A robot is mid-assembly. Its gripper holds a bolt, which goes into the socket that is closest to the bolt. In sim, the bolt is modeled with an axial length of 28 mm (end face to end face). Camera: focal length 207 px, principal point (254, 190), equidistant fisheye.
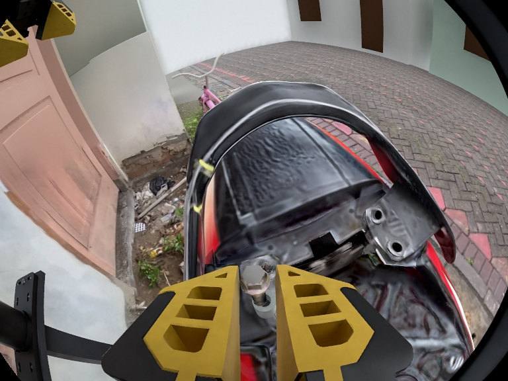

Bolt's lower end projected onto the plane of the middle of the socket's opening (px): (262, 307)
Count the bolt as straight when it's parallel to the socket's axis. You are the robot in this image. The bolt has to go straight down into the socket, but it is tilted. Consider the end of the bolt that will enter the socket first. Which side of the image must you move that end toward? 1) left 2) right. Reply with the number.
1
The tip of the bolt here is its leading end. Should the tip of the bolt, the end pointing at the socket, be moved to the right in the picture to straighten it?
No
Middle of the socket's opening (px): (264, 300)
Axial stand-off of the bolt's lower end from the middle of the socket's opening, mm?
Can't tell exactly from nearly end-on: about 8 to 23 mm. A side view would settle it.
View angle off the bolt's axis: 25°
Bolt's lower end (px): (260, 300)
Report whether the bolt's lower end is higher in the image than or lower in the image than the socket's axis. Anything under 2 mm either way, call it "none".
Lower
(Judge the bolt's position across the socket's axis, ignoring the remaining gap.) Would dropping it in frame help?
No
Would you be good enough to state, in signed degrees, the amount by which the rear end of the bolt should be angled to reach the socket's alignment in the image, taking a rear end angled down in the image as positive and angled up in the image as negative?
+12°
